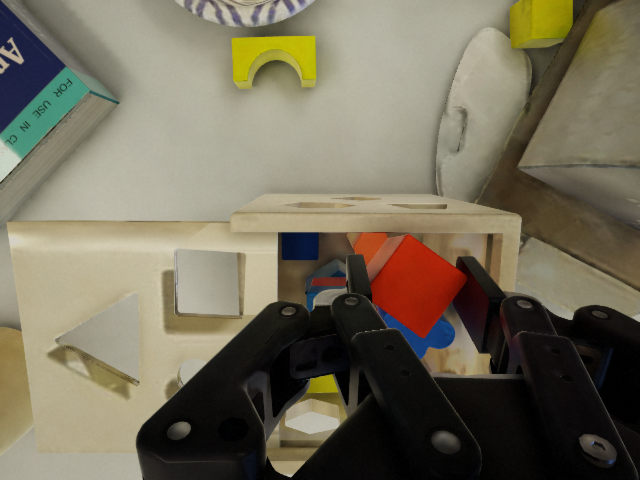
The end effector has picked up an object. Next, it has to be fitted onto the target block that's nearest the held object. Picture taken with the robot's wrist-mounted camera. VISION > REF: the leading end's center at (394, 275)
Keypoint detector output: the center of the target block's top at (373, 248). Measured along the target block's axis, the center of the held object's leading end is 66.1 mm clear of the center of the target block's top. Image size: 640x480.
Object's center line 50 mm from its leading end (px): (413, 283)
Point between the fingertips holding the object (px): (407, 275)
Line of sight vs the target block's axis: 14°
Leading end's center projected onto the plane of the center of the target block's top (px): (374, 249)
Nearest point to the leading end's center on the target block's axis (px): (392, 273)
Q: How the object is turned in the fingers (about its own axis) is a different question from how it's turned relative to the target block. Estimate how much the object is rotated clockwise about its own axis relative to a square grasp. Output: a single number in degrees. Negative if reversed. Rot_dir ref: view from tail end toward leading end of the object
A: 35
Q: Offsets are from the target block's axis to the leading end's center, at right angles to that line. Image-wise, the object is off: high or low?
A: Low
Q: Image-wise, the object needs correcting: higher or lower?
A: Higher
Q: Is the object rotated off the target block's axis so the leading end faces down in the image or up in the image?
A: Down
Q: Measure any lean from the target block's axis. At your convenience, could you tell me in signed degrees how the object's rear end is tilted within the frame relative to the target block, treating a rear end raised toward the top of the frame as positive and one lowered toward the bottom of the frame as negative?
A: +11°
